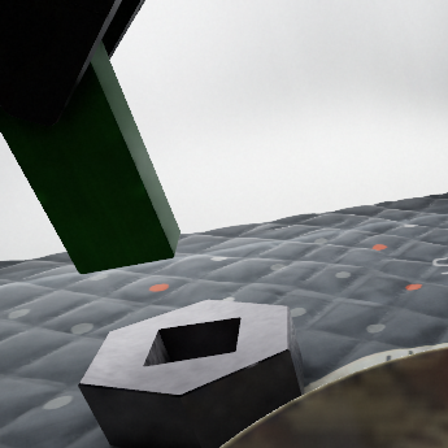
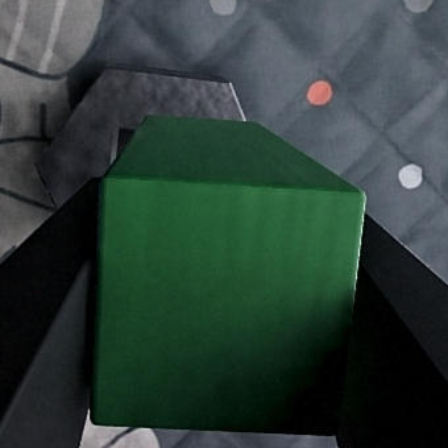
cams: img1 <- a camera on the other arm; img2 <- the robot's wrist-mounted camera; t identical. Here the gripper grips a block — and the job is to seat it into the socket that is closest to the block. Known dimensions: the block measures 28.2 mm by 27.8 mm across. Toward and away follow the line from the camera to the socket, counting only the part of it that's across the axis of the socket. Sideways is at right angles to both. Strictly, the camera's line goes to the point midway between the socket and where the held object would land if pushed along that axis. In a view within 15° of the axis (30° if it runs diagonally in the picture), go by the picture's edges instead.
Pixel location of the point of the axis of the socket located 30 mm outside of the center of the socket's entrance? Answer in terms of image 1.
(167, 263)
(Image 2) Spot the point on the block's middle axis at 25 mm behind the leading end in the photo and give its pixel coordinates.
(203, 202)
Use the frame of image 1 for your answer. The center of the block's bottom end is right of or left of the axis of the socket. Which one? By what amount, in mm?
8.0 mm left
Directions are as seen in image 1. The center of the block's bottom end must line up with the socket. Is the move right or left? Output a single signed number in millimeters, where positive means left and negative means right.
-8.0
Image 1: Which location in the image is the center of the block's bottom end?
(134, 252)
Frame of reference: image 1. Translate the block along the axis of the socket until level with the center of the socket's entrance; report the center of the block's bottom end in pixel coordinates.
(166, 332)
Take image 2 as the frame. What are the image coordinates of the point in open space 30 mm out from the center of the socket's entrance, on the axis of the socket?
(151, 211)
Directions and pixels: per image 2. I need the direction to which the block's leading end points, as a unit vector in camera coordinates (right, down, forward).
[-0.02, -0.13, 0.99]
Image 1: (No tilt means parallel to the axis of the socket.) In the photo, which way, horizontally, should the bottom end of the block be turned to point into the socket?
Left
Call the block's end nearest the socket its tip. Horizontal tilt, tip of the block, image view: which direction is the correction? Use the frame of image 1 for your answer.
Left
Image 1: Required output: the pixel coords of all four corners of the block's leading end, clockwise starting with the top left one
(96, 247), (181, 232), (175, 258), (79, 276)
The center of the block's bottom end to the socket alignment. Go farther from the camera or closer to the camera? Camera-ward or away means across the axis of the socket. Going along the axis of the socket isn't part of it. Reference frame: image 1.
Closer
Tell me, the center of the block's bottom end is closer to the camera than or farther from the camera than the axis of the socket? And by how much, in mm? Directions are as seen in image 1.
13.0 mm farther
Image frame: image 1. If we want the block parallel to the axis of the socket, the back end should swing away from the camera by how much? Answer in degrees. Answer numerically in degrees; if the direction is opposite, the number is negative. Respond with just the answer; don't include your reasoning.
0
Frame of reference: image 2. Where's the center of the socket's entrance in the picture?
(155, 178)
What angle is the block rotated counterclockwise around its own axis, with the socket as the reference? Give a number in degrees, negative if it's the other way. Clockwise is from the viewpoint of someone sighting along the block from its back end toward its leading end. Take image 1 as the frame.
3
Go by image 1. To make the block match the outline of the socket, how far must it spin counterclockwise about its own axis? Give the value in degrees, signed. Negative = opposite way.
-3
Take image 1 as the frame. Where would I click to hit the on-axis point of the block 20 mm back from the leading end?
(107, 194)
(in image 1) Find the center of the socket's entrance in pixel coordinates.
(195, 340)
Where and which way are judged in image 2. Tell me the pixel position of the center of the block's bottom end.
(198, 174)
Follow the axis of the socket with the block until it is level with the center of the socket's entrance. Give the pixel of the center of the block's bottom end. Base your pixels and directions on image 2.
(192, 147)
